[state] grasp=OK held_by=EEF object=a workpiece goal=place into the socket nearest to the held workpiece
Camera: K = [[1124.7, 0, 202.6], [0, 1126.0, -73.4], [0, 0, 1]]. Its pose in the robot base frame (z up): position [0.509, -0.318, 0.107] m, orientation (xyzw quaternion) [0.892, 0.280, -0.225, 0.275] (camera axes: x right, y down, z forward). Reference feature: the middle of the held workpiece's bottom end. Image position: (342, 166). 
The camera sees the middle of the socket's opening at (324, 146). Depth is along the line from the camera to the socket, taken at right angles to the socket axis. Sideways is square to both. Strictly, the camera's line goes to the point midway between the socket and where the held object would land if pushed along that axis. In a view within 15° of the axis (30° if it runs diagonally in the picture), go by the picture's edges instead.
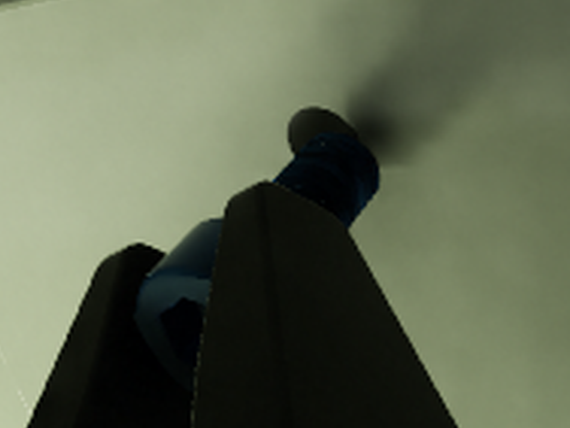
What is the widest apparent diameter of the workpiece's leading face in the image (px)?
84 px
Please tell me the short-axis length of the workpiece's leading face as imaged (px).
63 px
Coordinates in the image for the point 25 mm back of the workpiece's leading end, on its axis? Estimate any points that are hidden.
(219, 314)
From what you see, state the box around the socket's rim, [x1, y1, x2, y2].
[287, 109, 363, 183]
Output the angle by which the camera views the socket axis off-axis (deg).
44°
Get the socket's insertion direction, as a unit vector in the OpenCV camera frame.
[0.56, -0.37, 0.75]
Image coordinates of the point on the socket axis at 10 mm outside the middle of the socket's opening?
(276, 198)
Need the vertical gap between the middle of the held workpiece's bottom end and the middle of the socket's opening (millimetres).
3 mm
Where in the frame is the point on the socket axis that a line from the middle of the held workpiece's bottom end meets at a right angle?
(308, 163)
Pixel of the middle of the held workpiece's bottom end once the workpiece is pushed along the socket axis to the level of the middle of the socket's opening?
(358, 148)
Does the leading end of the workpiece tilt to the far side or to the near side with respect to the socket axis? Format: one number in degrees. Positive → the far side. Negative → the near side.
5
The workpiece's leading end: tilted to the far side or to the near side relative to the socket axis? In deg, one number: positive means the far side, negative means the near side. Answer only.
5
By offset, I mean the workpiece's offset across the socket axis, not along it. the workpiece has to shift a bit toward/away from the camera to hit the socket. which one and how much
away, 3 mm
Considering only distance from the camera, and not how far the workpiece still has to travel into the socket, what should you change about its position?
Move it farther from the camera
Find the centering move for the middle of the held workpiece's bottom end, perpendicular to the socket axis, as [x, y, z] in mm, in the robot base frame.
[-2.8, -3.0, 0.0]
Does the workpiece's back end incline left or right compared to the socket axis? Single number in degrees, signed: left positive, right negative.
-1
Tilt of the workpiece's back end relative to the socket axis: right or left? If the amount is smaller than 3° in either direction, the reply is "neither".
neither
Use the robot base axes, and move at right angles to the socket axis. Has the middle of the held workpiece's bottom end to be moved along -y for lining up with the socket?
Yes
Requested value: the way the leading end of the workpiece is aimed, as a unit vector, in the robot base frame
[-0.02, -0.08, -1.00]
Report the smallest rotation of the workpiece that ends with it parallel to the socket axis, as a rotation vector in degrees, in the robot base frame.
[5, -1, 0]
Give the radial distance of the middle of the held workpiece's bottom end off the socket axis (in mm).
4 mm
